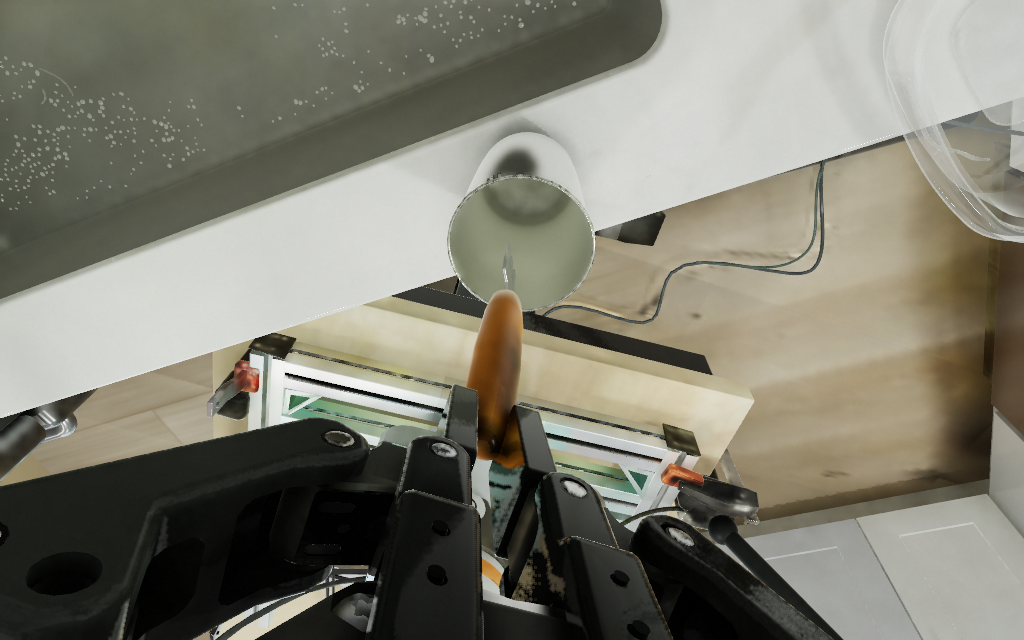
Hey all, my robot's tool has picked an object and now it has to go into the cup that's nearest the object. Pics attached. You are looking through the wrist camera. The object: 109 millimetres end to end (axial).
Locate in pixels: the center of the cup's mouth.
(520, 248)

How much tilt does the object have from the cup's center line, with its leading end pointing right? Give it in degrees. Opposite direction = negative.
+1.0

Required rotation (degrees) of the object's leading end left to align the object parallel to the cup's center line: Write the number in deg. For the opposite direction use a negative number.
+1.0

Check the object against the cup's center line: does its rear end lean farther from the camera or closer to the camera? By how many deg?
0.4 degrees closer

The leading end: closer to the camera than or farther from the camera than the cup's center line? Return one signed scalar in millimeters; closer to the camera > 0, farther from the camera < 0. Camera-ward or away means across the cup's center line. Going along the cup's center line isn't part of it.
+5.0

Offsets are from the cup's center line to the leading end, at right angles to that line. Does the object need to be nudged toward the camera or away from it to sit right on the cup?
Away from it

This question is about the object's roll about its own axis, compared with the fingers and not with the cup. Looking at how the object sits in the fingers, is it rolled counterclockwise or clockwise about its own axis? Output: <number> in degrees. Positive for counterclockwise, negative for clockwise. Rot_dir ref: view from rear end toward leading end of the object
+29.5

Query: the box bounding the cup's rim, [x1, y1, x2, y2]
[450, 179, 592, 309]

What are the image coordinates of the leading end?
(511, 259)

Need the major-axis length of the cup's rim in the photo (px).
142

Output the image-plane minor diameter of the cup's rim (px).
130

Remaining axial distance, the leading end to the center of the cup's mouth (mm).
22.2 mm

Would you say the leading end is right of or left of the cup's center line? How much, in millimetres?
3.5 mm left

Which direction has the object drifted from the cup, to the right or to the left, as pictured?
It has drifted to the left.

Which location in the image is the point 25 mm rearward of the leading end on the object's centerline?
(506, 287)

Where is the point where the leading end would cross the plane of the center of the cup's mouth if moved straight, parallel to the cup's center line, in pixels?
(514, 237)

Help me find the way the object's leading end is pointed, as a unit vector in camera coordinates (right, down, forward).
[0.07, -0.51, 0.85]

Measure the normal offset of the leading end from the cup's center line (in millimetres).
6.1
